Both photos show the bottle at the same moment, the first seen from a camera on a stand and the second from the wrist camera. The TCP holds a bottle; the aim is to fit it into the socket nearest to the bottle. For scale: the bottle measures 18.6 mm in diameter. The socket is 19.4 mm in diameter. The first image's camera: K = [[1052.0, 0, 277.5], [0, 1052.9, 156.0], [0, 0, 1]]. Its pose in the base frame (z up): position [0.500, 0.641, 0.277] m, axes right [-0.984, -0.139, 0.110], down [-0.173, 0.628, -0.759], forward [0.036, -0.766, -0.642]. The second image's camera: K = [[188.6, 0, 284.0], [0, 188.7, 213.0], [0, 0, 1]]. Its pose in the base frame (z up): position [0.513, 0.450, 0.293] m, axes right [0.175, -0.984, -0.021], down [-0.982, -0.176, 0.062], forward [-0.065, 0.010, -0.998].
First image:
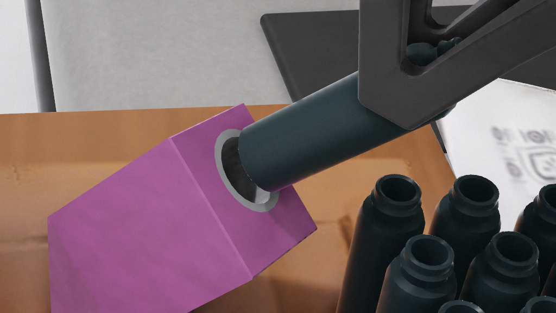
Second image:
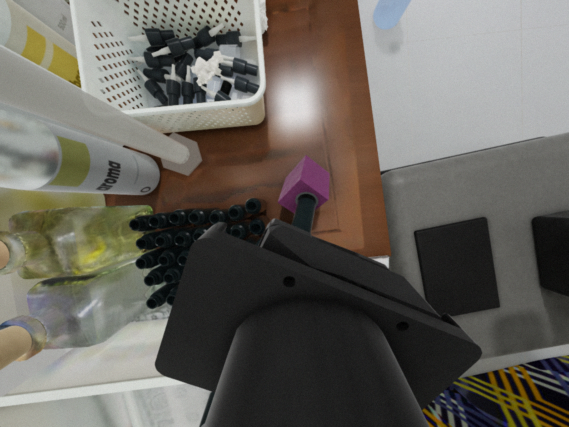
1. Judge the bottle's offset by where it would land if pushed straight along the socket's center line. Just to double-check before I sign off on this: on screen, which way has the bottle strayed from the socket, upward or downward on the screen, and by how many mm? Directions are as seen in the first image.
Upward, 1 mm
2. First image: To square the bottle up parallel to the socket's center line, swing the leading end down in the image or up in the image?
down
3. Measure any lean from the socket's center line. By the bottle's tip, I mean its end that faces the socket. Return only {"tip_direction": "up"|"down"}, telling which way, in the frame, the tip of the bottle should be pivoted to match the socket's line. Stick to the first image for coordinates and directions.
{"tip_direction": "down"}
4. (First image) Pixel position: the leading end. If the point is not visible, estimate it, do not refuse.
(260, 159)
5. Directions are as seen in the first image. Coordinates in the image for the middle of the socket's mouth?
(247, 170)
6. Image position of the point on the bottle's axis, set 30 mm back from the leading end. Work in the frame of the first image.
(351, 116)
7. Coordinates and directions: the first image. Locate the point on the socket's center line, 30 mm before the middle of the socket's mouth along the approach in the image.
(332, 119)
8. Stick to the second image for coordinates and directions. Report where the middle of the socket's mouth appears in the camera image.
(306, 201)
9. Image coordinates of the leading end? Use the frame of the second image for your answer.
(306, 204)
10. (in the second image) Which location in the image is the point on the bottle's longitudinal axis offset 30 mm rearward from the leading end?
(301, 226)
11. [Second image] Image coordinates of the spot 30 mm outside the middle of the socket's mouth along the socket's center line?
(303, 221)
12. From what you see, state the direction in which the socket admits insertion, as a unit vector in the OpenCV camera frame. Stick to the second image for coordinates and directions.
[0.19, -0.68, 0.71]
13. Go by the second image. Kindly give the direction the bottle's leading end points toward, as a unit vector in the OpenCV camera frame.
[0.23, -0.72, 0.66]
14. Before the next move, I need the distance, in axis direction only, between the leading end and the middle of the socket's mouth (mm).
5 mm
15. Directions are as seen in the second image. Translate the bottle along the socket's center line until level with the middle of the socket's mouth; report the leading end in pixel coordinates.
(307, 200)
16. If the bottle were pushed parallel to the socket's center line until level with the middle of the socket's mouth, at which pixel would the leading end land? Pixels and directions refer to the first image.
(246, 167)
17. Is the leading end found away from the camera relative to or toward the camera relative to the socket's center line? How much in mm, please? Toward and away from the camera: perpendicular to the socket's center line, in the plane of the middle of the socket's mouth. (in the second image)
toward, 1 mm
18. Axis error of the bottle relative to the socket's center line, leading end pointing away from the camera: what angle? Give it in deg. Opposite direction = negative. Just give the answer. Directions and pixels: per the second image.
-4
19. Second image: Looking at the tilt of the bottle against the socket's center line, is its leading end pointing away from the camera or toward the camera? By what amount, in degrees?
toward, 4 degrees
